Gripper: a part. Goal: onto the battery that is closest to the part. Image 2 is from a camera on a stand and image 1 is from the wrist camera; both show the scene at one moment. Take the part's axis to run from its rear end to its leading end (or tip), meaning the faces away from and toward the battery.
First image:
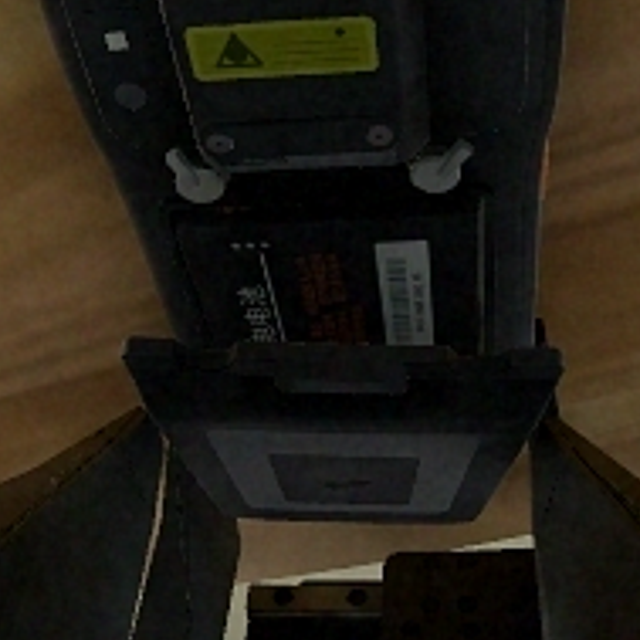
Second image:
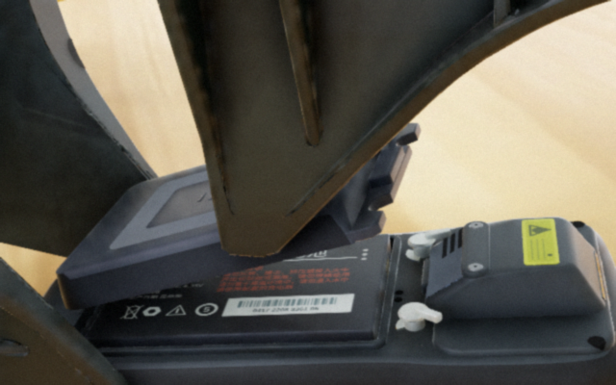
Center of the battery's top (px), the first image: (346, 353)
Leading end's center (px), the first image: (346, 433)
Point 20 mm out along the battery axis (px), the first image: (342, 447)
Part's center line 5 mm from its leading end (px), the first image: (346, 461)
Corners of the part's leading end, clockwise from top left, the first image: (116, 333), (570, 345), (487, 489), (213, 482)
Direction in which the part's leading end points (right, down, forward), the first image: [0.01, -0.88, 0.48]
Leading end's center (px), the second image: (238, 220)
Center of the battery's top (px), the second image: (243, 281)
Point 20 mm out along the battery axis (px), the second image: (230, 213)
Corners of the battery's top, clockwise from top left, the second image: (138, 244), (390, 230), (373, 327), (80, 339)
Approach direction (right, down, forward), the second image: [0.14, 0.90, 0.41]
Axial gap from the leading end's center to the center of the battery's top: 18.4 mm
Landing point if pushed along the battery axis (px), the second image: (250, 283)
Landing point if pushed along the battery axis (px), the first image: (350, 346)
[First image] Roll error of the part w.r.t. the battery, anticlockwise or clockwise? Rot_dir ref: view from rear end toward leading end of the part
Clockwise
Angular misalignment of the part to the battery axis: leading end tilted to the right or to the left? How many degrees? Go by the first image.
Left, 1 deg
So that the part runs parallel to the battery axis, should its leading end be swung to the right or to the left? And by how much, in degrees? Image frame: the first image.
Right, 1 deg
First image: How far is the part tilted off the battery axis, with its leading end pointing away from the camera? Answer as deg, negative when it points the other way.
-14
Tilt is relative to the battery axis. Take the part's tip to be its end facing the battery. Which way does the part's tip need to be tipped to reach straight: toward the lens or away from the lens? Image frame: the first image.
Away from the lens, by 14°.
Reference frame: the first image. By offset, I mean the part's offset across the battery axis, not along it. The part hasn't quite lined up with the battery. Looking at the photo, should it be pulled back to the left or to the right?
It should be pulled back to the left.
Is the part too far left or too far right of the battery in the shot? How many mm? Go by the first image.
Right, 0.7 mm
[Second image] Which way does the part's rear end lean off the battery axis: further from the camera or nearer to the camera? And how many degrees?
Further, 5 deg
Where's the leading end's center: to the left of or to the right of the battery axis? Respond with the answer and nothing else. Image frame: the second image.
Right
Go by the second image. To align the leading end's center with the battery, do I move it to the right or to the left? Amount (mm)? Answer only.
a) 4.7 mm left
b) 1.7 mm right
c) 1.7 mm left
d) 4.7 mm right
c
